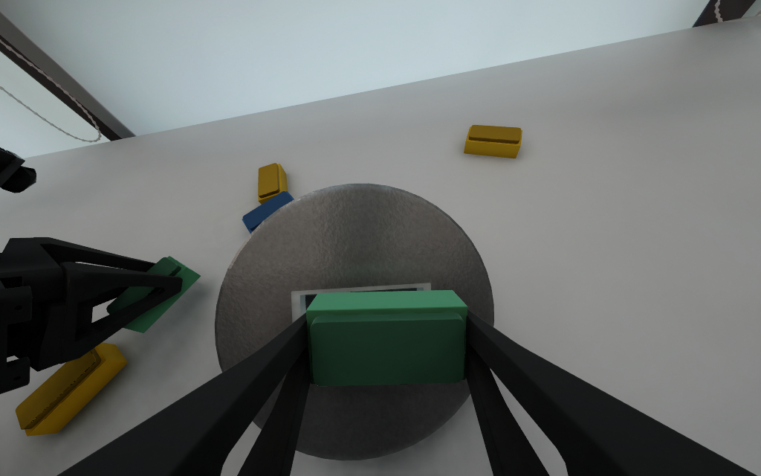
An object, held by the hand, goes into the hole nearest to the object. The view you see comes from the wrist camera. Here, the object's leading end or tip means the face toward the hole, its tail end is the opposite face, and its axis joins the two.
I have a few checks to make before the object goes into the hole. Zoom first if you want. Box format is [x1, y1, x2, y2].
[230, 230, 470, 470]
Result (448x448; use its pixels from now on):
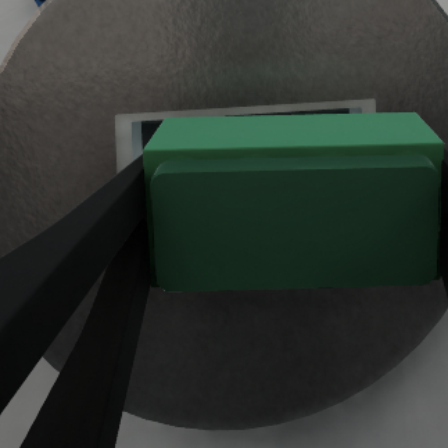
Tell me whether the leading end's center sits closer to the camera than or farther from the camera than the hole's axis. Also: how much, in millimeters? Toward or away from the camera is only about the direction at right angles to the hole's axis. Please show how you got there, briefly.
Leading end at [291, 173], hole at [252, 174]
Gap along the axis ≈ 18.0 mm
Pushed straight in, it lands at [282, 151]
Its miss has a component of 13.0 px closer to the camera
Scale that way ≈ 3.32 px/mm
Offset = 13.0 / 3.32 = 3.9 mm
So: 3.9 mm closer
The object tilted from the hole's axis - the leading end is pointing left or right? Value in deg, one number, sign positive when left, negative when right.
-8
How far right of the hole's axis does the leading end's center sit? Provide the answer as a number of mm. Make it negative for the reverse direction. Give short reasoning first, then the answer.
Leading end at [291, 173], hole at [252, 174]
Gap along the axis ≈ 18.0 mm
Pushed straight in, it lands at [282, 151]
Its miss has a component of 35.6 px right
Scale that way ≈ 3.4 px/mm
Offset = 35.6 / 3.4 = 10.5 mm
So: 10.5
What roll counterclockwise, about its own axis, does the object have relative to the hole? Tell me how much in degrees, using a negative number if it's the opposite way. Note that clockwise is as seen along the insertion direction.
0
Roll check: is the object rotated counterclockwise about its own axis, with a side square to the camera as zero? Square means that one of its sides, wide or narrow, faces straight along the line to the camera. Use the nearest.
no
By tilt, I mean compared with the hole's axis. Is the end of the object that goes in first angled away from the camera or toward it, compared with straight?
toward
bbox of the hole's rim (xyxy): [131, 107, 365, 245]
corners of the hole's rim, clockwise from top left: [131, 121], [361, 107], [365, 223], [136, 245]
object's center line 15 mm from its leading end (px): [294, 206]
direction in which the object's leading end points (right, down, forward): [-0.02, -0.12, 0.99]
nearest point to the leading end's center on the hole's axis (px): [256, 200]
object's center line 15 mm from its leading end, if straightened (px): [301, 199]
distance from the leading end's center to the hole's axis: 11.2 mm
